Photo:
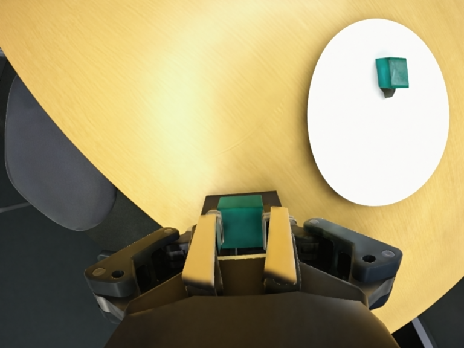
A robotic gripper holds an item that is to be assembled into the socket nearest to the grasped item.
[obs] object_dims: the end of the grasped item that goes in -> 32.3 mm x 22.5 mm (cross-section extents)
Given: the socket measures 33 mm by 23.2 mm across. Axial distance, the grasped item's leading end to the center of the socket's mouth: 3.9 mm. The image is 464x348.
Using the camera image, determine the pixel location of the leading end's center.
(242, 240)
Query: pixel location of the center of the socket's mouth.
(256, 243)
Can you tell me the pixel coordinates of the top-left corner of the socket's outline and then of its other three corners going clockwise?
(235, 236), (274, 233), (278, 251), (235, 255)
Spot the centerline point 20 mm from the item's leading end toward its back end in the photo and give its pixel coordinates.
(241, 218)
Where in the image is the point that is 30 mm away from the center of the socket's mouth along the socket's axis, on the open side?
(254, 212)
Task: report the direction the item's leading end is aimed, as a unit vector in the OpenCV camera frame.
[0.09, 0.96, 0.27]
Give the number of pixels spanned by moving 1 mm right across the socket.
1.2
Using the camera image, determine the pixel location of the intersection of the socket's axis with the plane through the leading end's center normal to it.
(255, 240)
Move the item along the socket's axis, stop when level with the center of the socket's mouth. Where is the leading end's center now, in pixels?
(243, 243)
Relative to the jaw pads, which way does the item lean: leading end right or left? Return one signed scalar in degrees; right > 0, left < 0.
+1
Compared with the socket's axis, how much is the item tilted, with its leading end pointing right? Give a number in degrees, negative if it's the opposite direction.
0
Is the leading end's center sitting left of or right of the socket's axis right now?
Left
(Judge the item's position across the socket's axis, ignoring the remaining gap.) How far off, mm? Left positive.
10.2 mm
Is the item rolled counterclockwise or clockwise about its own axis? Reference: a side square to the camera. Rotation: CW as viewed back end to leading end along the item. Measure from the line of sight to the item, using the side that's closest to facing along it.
Clockwise
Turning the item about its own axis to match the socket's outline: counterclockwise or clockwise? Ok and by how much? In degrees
2 deg counterclockwise
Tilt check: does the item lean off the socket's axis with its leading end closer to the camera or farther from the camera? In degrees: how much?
7 deg closer
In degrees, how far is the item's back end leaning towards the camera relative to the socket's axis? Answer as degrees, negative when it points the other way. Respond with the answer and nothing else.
-7
